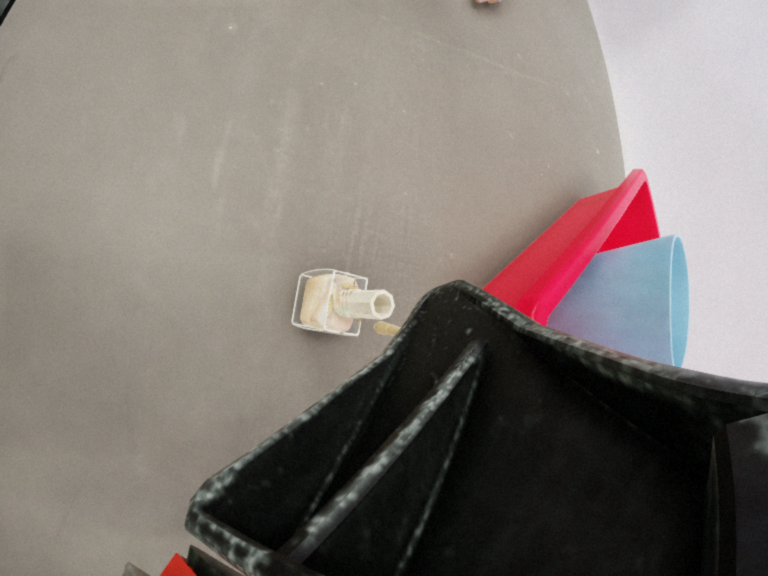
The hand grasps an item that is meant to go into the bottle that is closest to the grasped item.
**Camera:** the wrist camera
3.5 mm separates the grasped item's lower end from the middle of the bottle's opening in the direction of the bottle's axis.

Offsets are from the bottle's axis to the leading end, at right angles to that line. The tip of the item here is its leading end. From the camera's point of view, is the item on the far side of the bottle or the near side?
The near side
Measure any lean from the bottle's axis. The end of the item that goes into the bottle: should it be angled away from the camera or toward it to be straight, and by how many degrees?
Toward the camera, 4.6°
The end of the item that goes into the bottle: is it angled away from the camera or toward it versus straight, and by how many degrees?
Away from the camera, 4.6°
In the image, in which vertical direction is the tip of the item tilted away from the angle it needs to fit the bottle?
Up
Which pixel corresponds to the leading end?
(375,326)
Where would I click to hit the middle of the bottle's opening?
(382,304)
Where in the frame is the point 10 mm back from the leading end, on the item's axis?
(390,329)
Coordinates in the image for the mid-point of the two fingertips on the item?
(495,317)
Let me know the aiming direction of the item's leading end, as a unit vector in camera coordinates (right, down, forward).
[-0.51, -0.02, 0.86]
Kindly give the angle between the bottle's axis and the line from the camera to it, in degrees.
35.5
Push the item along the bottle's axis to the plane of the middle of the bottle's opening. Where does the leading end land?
(370,325)
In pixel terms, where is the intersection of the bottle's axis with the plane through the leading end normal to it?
(388,305)
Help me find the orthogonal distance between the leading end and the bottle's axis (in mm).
9
